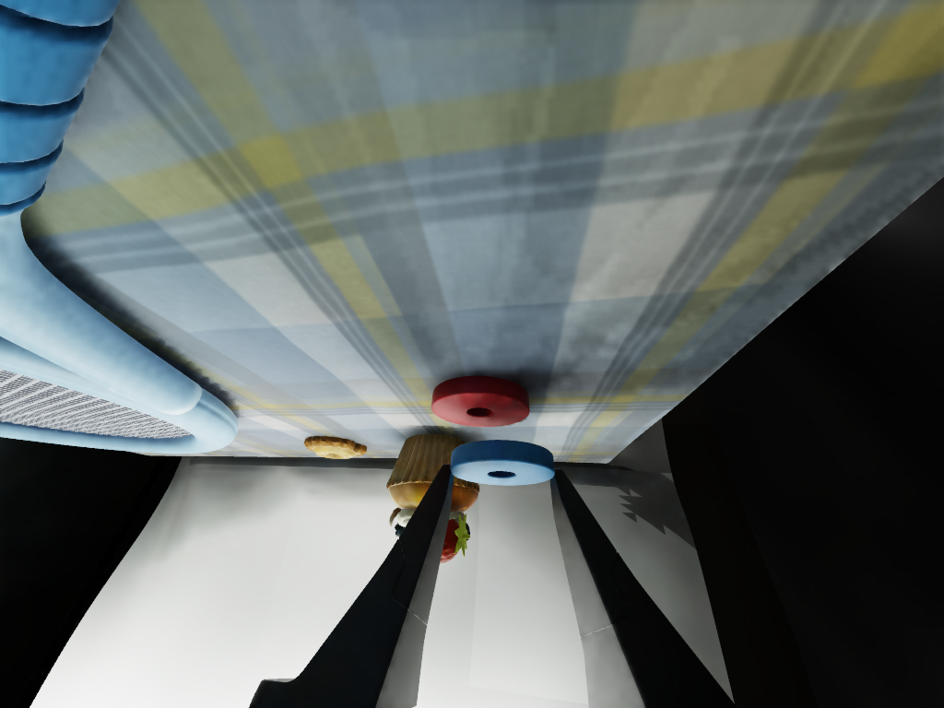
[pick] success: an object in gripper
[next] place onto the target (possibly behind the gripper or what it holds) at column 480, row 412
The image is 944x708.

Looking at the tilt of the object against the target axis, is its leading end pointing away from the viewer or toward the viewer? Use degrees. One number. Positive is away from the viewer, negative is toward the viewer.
4
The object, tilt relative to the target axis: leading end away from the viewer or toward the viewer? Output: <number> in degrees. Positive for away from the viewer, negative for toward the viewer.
4
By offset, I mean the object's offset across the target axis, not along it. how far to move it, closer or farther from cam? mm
closer, 8 mm
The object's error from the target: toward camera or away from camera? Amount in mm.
Away from camera, 8 mm.
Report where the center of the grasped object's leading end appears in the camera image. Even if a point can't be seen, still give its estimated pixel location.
x=501, y=456
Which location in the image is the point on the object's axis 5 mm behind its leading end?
x=501, y=467
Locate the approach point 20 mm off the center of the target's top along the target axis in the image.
x=478, y=459
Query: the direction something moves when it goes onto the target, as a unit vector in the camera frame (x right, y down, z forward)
[0.05, -0.86, 0.51]
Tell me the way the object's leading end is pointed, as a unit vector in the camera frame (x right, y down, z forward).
[0.05, -0.82, 0.57]
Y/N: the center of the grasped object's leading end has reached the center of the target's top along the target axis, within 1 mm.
no
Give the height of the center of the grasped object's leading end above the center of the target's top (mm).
17
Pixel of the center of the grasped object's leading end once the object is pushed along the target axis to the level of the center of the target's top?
x=501, y=419
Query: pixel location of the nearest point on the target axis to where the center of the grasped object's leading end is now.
x=478, y=451
